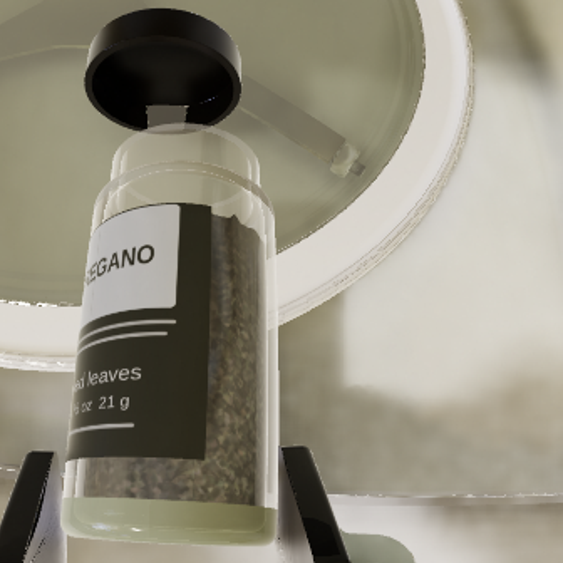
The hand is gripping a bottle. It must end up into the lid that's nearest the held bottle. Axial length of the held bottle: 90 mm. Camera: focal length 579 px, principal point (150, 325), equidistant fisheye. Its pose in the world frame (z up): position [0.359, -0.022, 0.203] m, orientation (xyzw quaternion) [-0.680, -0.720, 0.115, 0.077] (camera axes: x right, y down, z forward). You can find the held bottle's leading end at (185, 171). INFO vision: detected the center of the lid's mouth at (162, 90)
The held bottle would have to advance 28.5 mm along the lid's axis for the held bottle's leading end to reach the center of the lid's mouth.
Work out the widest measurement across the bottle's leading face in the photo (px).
146

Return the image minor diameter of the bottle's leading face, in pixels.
87

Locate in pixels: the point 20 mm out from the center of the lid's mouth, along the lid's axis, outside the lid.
(158, 147)

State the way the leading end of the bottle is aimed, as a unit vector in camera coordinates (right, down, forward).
[0.06, -0.93, 0.36]

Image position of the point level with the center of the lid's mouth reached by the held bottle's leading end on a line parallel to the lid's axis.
(189, 86)

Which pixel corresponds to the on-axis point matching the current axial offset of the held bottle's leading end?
(156, 174)

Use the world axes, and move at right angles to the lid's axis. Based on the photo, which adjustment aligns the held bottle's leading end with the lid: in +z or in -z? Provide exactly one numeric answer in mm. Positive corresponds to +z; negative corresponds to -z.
-2.1

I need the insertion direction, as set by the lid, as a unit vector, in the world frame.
[-1.00, 0.00, -0.02]

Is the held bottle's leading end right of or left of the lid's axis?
right

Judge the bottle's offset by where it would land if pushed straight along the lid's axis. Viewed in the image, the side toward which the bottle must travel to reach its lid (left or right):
Left

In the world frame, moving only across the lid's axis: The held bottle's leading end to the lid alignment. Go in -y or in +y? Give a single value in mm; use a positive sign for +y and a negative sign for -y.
-7.6

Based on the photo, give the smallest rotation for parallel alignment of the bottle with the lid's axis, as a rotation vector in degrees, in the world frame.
[0, 5, 0]

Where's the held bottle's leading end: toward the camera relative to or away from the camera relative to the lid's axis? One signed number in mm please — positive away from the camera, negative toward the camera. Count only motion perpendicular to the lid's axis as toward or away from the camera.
-2.4

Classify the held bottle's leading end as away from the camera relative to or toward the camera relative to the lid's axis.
toward

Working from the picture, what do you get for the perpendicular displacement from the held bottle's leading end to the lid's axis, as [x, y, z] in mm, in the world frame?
[0.0, -7.6, -2.1]

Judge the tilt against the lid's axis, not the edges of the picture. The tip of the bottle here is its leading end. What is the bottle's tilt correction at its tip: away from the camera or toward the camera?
The tip needs 5° toward the camera.

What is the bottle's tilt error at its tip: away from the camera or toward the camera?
The tip is off by 5° away from the camera.
